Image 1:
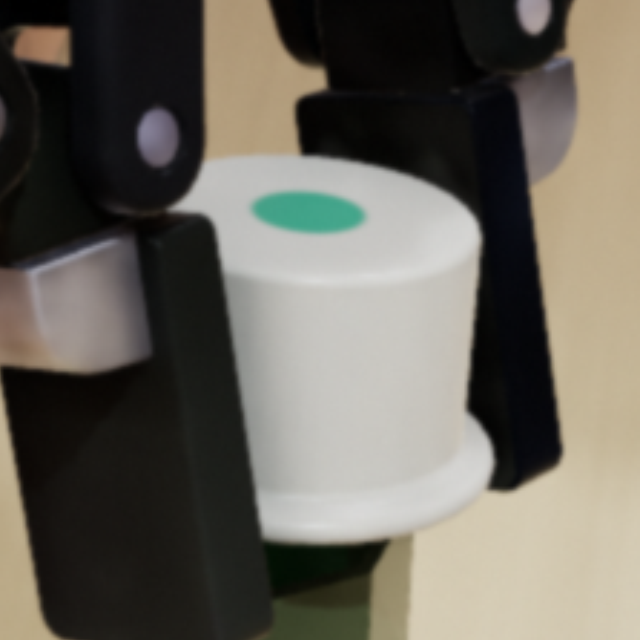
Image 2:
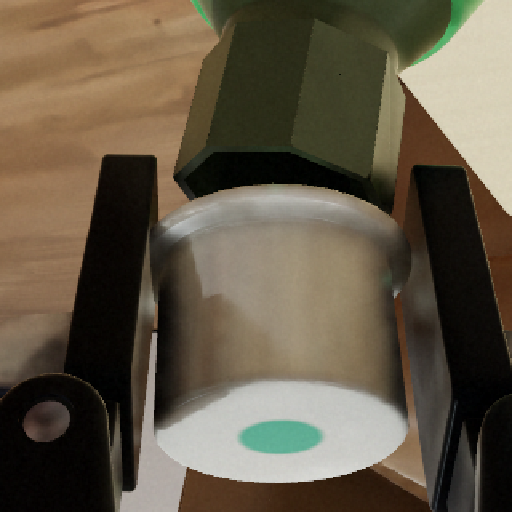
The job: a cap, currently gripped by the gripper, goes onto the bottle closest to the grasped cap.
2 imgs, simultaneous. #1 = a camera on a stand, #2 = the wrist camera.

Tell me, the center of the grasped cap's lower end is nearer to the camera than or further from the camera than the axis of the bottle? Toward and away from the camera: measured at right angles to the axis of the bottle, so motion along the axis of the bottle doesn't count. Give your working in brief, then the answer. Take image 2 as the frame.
Image 2: leading end at (273, 259), bottle at (280, 199)
Image 1: leading end at (290, 457), bottle at (252, 497)
Let g be the gap along the axis, d the offset away from image 2's camera, and s the offset to the right in image 2
s ≈ 0.6 mm
In image 2 it looks 7.8 mm out along the axis: 0.89 g + 0.45 d = 7.8
In image 1 it looks 3.7 mm out along the axis: 0.77 g - 0.44 d + 0.46 s = 3.7
Solving: g = 6.7 mm, d = 4.0 mm
Answer: further
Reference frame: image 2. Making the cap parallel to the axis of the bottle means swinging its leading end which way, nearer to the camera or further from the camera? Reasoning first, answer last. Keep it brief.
If it were straight, the cap would be seen about 67° from end-on
It's seen about 60° from end-on
Its tail end leans 67 - 60 = 7° nearer to the camera, so its leading end points further from the camera
Answer: nearer
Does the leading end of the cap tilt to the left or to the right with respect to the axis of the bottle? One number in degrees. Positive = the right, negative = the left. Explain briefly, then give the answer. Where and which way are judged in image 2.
Leading end at (273, 259)
20 mm back along its center line: (280, 408)
If it were straight, that would be at (244, 412)
The difference has a component of 34.0 px to the right
At about 8.4 px/mm, that's 34.0 / 8.4 = 4.0 mm
Its tail end leans asin(4.0 / 20) = 12° that way, so its leading end points to the left
Answer: -12
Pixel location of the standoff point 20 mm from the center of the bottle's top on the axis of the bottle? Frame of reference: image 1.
(256, 320)
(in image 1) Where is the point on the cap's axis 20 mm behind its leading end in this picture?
(306, 248)
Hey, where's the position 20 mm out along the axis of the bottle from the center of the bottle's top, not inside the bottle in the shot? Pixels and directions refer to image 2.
(252, 346)
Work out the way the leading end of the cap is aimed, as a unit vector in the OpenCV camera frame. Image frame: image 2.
[0.00, -0.72, 0.70]
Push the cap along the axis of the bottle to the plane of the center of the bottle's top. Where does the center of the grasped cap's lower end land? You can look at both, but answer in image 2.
(282, 213)
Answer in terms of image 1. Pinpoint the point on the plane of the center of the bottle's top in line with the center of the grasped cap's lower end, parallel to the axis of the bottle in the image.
(289, 515)
